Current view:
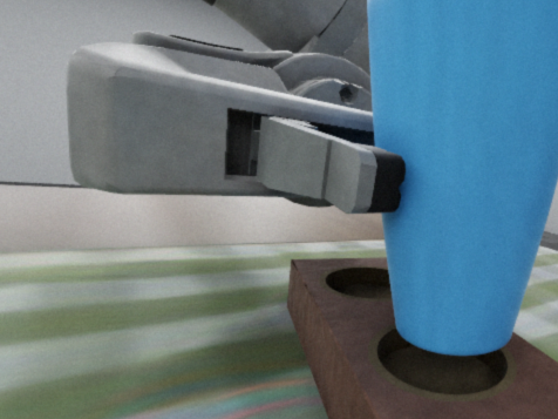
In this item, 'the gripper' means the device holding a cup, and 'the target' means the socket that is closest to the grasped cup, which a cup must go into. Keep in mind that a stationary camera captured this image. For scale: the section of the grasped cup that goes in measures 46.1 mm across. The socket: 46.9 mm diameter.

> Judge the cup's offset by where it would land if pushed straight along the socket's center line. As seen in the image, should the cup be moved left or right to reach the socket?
Left

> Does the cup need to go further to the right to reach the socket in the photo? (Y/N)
N

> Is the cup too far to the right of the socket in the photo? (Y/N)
Y

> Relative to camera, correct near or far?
Near

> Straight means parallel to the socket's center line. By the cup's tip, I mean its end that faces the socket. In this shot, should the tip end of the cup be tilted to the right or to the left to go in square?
It should be tilted to the left.

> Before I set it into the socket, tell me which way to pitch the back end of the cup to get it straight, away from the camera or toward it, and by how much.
Toward the camera by 2°
